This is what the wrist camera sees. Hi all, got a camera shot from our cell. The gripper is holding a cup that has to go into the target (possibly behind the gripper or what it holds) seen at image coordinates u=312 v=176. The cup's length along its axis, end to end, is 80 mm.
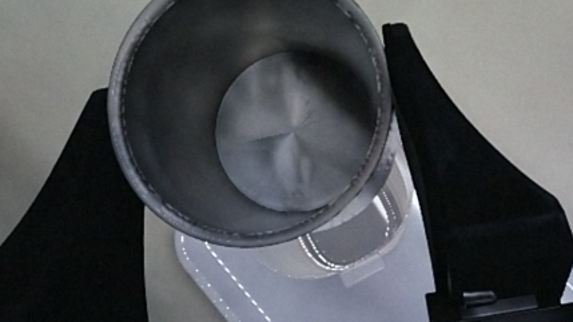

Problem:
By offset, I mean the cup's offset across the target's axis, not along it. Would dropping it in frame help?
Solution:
Yes

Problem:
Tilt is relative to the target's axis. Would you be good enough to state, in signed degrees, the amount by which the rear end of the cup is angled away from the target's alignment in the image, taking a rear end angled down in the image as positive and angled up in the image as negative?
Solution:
+6°

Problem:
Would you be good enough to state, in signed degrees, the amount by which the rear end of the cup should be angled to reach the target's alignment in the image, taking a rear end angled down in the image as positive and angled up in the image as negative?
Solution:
-6°

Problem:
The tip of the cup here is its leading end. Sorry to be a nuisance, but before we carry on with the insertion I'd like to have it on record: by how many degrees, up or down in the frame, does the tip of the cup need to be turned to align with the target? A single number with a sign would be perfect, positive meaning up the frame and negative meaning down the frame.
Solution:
-6°
